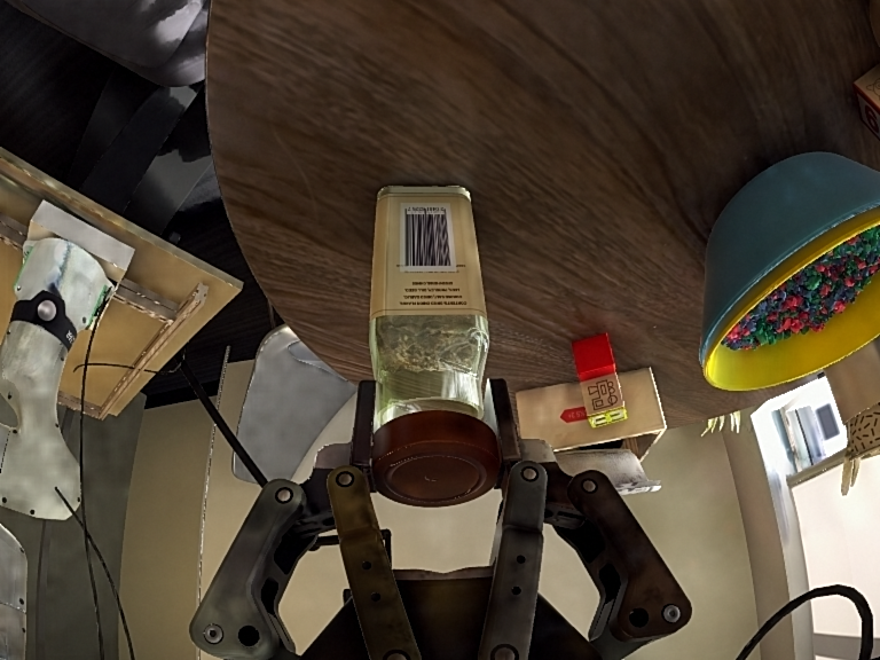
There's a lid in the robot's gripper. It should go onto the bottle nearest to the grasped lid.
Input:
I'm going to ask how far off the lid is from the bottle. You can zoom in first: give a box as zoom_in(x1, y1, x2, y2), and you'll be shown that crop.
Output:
zoom_in(330, 320, 540, 530)
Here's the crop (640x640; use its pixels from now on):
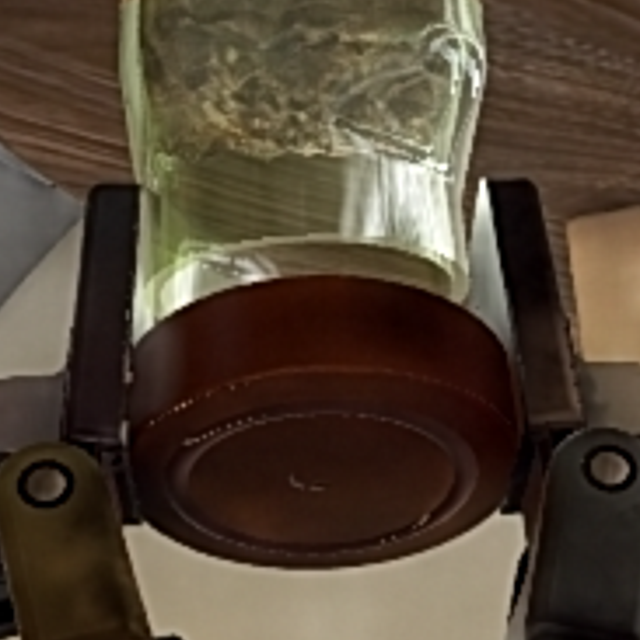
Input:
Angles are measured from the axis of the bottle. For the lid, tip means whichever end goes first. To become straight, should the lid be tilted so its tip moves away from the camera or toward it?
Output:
It should be tilted so its tip moves toward the camera.
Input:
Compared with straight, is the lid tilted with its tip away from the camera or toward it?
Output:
It's tilted with its tip away from the camera.
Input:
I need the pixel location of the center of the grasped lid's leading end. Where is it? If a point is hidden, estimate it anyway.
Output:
(316, 394)
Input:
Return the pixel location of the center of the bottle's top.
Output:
(307, 297)
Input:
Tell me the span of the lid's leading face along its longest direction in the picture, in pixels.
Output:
391 px
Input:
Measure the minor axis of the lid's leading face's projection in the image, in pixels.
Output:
215 px
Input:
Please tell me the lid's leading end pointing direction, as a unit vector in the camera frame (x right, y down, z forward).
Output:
[-0.05, -0.65, 0.76]
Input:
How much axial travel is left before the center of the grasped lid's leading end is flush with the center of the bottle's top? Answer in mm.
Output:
12.1 mm
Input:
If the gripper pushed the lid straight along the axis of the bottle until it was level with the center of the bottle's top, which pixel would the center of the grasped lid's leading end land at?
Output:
(312, 297)
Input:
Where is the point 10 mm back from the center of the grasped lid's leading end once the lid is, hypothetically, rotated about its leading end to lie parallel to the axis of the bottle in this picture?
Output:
(320, 478)
